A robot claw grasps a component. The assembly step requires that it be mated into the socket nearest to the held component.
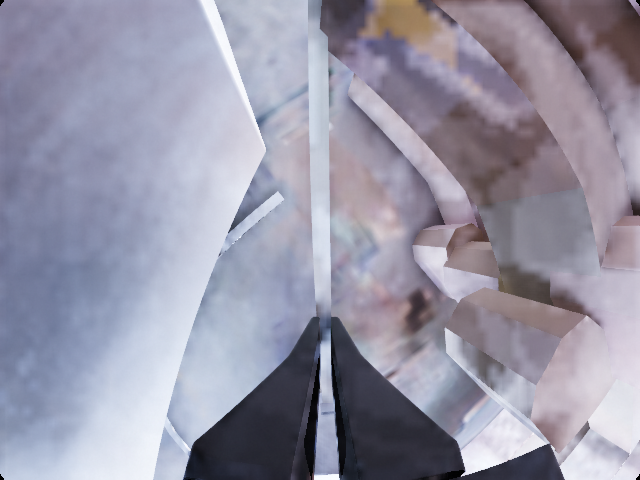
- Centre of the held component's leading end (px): [327, 401]
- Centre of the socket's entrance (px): [331, 408]
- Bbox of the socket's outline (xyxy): [319, 401, 343, 415]
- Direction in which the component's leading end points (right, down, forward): [0.03, 0.92, 0.39]
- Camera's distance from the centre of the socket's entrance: 15.5 cm
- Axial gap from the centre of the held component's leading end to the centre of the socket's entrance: 0.3 mm
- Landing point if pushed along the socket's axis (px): [327, 401]
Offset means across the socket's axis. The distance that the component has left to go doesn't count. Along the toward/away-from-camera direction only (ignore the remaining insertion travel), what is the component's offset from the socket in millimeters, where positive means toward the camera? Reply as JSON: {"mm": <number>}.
{"mm": -4.3}
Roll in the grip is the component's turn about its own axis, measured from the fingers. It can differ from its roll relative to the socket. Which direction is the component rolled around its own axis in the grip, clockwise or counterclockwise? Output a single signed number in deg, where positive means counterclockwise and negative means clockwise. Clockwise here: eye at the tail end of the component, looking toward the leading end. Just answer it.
0
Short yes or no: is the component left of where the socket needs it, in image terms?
Yes
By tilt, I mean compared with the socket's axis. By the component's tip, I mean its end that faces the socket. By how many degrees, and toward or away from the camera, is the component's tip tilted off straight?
3 degrees, toward the camera.
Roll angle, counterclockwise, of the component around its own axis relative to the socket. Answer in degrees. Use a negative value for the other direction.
-5
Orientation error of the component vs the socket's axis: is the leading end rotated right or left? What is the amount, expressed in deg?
0°
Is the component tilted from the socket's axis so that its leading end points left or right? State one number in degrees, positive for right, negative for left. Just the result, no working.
0
